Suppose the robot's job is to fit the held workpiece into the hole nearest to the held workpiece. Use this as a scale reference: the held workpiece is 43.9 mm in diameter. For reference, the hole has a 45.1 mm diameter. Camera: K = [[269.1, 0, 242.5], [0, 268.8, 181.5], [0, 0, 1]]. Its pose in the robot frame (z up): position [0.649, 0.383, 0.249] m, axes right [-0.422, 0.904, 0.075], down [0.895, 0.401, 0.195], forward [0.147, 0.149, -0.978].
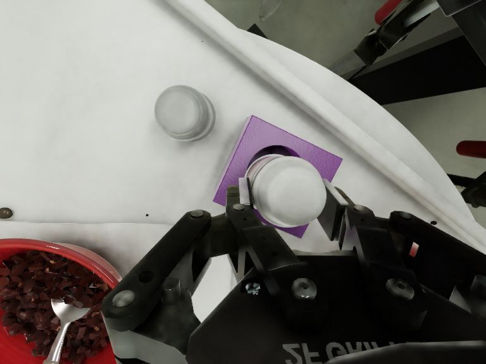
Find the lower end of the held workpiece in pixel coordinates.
[273, 184]
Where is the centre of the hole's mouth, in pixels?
[276, 175]
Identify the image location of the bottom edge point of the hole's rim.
[275, 204]
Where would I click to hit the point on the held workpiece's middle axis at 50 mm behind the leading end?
[288, 192]
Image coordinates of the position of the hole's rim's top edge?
[276, 145]
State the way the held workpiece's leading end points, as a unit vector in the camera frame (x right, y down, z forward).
[-0.05, -0.08, 1.00]
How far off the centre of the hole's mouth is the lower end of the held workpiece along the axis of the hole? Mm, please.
Hard to tell from this far: about 0 to 17 mm. A closer look would settle it.
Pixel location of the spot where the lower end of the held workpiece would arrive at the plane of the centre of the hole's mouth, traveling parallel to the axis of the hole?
[271, 182]
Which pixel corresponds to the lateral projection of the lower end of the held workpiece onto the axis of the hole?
[277, 176]
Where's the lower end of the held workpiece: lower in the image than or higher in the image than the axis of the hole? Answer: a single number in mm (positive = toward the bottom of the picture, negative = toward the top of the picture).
5.5
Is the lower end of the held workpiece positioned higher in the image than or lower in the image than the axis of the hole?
lower
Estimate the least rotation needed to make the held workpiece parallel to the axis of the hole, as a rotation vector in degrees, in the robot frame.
[-4, 6, 0]
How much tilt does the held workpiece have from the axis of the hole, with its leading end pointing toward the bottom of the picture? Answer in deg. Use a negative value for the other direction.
7
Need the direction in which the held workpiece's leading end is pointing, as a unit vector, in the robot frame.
[0.10, 0.07, -0.99]
